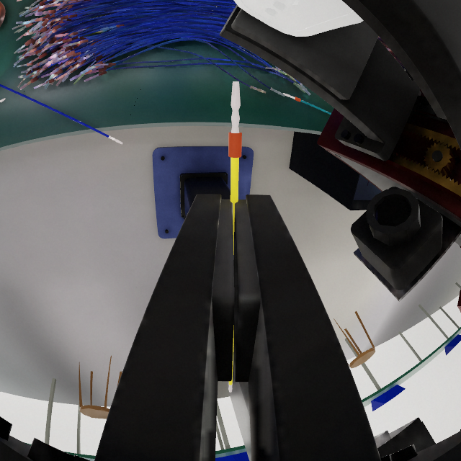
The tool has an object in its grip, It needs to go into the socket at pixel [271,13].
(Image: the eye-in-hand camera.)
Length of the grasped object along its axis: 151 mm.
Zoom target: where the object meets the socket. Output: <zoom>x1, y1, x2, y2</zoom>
<zoom>130, 0, 400, 270</zoom>
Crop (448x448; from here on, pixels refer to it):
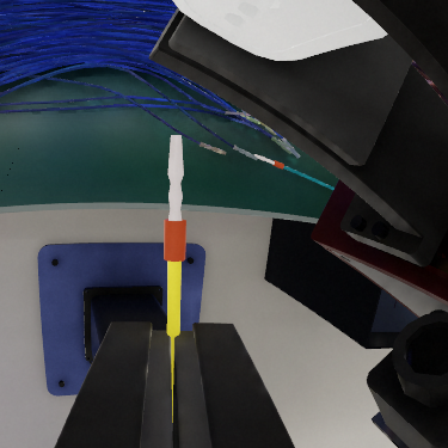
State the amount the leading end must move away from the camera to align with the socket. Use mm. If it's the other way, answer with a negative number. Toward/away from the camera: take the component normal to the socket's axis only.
-7
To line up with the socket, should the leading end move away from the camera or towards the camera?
Towards
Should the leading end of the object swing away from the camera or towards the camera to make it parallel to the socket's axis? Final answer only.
Away
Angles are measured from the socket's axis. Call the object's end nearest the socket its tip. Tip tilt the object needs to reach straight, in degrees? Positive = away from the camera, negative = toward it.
+4.6°
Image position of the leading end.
(176, 135)
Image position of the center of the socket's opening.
(234, 21)
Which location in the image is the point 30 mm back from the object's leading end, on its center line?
(173, 338)
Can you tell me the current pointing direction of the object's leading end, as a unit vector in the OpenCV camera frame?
[0.01, -0.86, -0.51]
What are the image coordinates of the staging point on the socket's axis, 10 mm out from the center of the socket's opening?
(199, 81)
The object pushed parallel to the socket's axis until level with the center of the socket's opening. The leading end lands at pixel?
(227, 42)
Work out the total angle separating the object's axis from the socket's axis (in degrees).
25.9°
